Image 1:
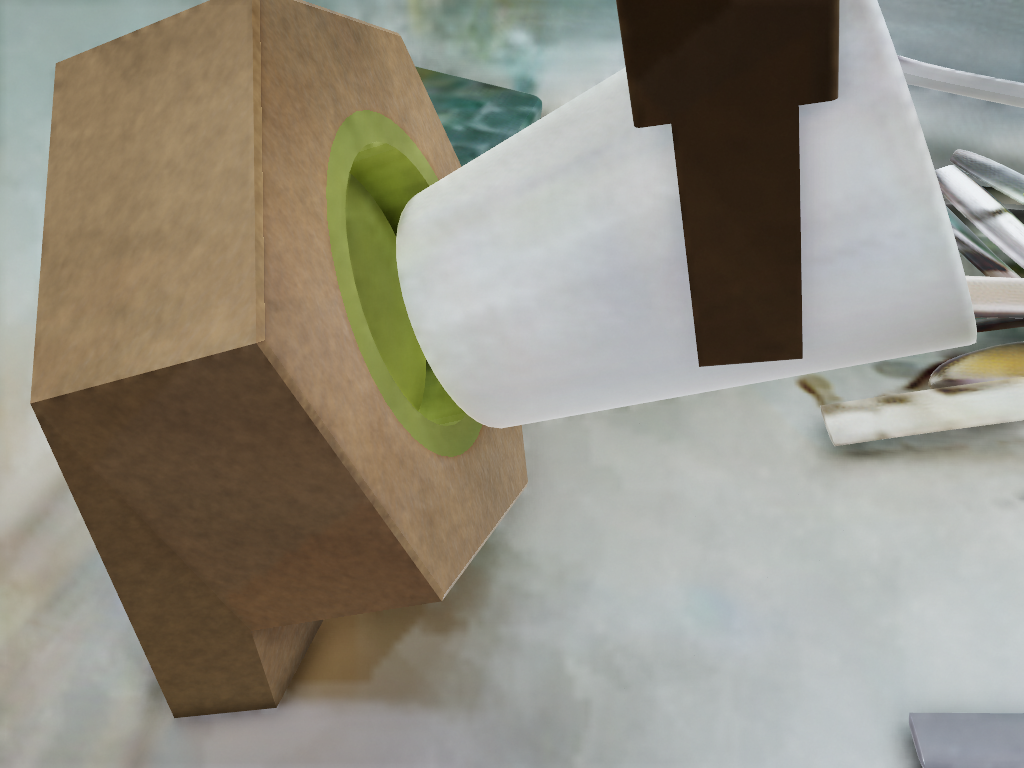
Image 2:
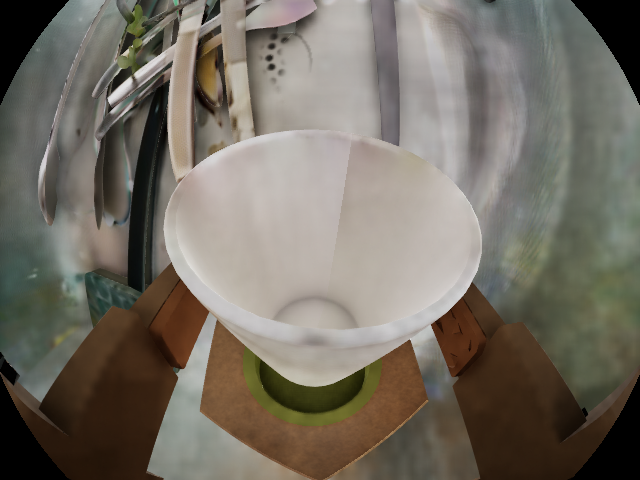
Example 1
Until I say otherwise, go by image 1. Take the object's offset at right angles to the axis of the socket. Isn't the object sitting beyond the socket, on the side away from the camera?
Yes

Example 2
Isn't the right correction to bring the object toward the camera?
Yes

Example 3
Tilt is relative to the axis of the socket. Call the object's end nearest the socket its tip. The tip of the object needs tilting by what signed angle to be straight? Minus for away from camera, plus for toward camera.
+5°

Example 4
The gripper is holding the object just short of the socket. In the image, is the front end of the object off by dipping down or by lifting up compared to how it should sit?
down

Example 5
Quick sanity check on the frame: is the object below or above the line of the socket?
Below

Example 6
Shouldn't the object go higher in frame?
Yes
